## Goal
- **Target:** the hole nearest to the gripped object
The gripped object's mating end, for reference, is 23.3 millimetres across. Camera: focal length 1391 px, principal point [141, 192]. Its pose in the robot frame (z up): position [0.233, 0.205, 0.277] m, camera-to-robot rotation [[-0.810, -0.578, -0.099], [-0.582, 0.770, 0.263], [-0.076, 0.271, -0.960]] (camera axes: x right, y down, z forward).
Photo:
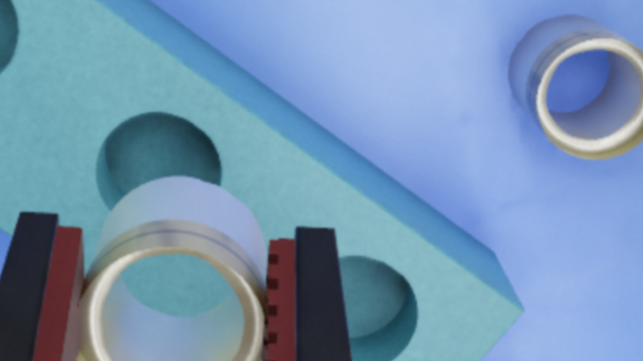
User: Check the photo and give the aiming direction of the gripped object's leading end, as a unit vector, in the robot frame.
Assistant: [0.01, -0.01, -1.00]
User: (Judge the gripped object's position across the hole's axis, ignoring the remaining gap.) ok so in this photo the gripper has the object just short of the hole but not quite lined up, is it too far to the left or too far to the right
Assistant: too far to the right
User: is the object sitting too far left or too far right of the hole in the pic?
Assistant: too far right
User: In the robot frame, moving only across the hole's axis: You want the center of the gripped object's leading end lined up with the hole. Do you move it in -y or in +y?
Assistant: +y
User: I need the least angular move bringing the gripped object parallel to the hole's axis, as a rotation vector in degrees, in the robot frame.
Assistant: [0, 1, 0]
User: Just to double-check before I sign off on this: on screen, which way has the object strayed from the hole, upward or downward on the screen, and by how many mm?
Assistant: Upward, 7.2 mm
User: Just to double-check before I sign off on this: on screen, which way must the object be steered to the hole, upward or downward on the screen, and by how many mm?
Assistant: Downward, 7.2 mm
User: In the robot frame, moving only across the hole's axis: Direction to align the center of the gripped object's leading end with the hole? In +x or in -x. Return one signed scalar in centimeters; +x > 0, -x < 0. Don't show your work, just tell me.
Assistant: +0.21
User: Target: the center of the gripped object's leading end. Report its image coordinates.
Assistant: [181, 256]
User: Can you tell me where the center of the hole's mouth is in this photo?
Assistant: [158, 173]
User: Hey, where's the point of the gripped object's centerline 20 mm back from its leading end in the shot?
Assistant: [174, 308]
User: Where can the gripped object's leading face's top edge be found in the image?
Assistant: [182, 175]
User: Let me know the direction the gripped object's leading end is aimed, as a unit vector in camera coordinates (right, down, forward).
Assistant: [0.07, -0.28, 0.96]
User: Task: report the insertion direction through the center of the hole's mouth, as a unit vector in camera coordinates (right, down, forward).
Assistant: [0.08, -0.27, 0.96]
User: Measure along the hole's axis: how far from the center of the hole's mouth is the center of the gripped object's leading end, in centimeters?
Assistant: 7.08 cm
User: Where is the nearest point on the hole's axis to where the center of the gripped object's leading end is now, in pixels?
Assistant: [125, 303]
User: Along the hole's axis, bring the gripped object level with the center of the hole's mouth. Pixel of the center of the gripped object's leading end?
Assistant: [200, 137]
